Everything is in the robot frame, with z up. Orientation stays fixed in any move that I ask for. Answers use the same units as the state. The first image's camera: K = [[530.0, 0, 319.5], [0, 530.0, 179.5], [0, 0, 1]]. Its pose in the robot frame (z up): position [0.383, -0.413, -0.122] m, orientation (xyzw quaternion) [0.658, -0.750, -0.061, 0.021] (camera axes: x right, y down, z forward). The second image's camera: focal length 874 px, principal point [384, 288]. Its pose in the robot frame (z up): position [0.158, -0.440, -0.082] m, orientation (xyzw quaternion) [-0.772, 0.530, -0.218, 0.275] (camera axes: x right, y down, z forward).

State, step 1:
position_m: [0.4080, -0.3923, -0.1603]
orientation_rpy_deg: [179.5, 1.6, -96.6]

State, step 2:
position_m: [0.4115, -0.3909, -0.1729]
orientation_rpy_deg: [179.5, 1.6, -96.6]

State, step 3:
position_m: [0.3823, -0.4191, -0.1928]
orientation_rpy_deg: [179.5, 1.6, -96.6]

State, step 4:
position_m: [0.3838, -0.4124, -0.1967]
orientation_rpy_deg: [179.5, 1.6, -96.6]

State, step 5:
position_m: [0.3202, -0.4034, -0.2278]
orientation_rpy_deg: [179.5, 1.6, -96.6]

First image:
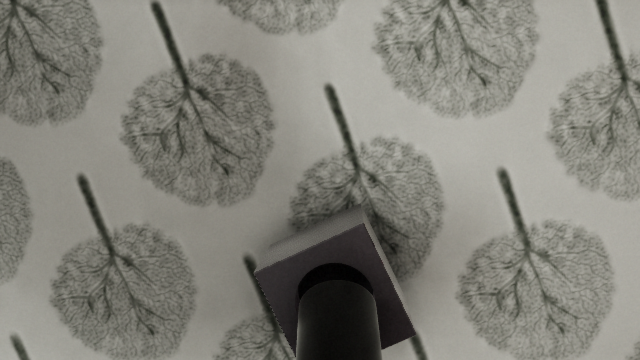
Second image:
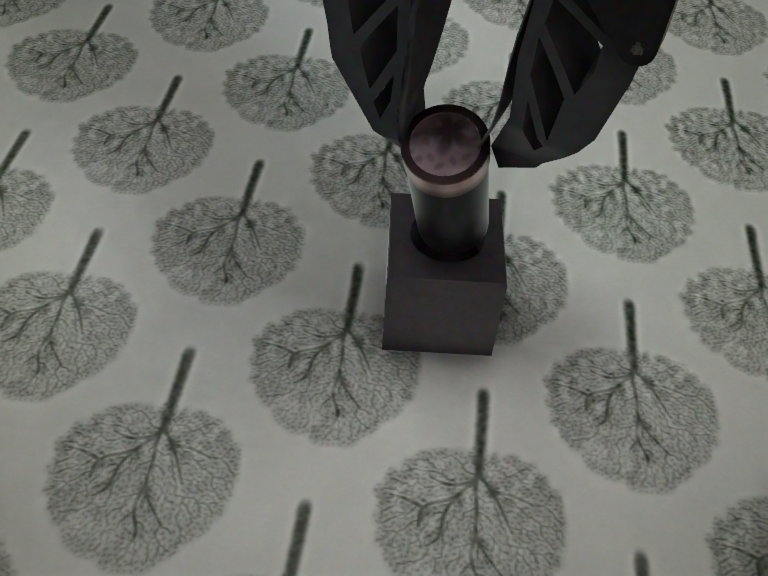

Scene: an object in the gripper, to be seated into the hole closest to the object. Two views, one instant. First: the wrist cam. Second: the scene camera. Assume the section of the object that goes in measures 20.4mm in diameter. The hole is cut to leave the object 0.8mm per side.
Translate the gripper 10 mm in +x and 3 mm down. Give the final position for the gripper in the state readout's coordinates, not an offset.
[0.3302, -0.4034, -0.2308]

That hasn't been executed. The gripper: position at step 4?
[0.3838, -0.4124, -0.1967]

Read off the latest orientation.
[179.5, 1.6, -96.6]

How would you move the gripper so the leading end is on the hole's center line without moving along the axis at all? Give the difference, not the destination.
[-0.0001, 0.0008, 0.0000]
